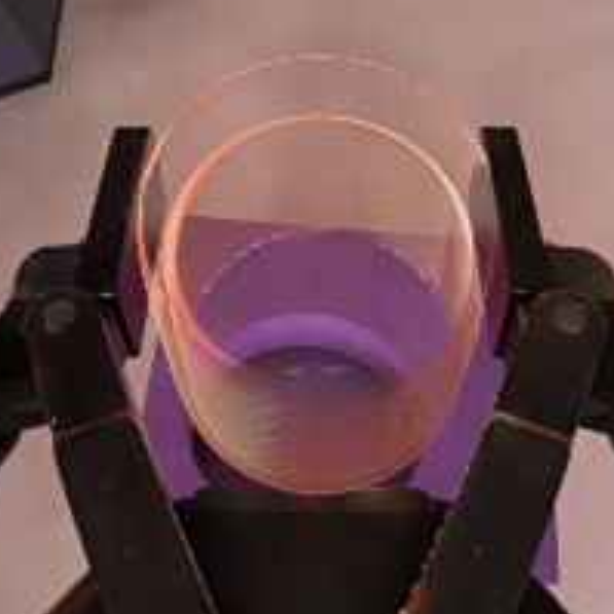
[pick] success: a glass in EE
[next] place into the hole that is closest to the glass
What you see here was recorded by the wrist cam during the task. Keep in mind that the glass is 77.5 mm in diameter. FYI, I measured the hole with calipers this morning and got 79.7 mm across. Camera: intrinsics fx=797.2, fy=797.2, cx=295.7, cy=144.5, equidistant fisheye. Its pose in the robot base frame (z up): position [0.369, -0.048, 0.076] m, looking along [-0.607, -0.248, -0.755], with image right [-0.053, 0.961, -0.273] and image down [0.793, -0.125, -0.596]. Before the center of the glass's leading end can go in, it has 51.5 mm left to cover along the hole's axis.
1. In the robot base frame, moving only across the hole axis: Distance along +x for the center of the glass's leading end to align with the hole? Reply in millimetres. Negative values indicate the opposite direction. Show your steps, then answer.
Move right ≈ -1.4 mm, along [0.06, 0.95, -0.29]
Move to the far side ≈ 3.5 mm, along [-0.99, 0.03, -0.12]
x: -1.4 × 0.06 + 3.5 × -0.99 = -3.5 mm
=> -3.5
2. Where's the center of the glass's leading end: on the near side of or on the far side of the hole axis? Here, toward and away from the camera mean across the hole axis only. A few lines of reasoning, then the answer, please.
Leading end at [319, 352], hole at [307, 416]
Gap along the axis ≈ 51.5 mm
Pushed straight in, it lands at [310, 426]
Its miss has a component of 9.7 px to the near side
Scale that way ≈ 2.75 px/mm
Offset = 9.7 / 2.75 = 3.5 mm
=> near side
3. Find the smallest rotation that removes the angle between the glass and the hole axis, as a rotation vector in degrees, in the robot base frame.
[-3, -12, 4]
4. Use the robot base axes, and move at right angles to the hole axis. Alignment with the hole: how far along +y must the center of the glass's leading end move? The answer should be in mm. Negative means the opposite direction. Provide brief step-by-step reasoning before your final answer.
Move right ≈ -1.4 mm, along [0.06, 0.95, -0.29]
Move to the far side ≈ 3.5 mm, along [-0.99, 0.03, -0.12]
y: -1.4 × 0.95 + 3.5 × 0.03 = -1.2 mm
=> -1.2
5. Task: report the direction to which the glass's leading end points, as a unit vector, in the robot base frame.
[-0.12, -0.25, -0.96]
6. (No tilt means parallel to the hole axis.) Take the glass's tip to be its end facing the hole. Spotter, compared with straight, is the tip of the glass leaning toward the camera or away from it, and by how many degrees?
Away from the camera, 13°
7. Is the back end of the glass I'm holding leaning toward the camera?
Yes.
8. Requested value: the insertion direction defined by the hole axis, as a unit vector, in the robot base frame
[0.10, -0.30, -0.95]
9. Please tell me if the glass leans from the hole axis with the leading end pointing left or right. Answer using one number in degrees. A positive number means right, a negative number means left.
2
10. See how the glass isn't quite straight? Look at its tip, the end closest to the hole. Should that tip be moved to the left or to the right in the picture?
Left
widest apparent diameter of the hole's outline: 241 px
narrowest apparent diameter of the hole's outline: 216 px
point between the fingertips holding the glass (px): [317, 143]
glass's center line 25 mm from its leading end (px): [319, 325]
